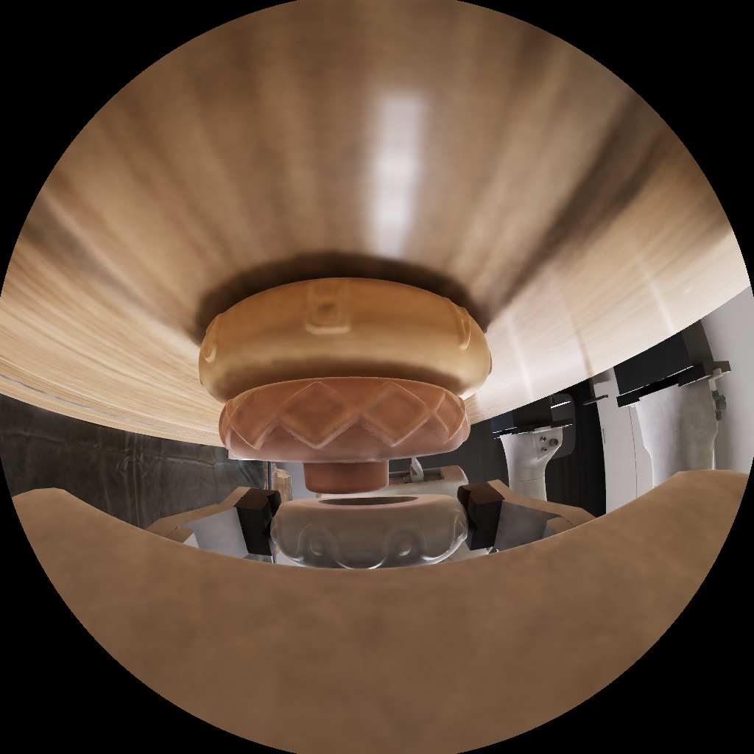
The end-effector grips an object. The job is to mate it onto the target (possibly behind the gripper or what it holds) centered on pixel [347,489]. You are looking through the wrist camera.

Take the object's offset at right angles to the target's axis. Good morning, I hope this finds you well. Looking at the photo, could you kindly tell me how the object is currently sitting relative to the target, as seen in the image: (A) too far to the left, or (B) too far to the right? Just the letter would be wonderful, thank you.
B

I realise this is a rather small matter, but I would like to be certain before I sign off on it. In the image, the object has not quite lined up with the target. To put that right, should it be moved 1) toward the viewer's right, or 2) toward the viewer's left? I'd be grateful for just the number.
2

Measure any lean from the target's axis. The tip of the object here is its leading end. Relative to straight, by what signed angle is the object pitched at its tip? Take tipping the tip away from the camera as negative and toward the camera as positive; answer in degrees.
-5°

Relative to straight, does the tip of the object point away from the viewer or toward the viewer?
away

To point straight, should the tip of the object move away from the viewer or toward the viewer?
toward
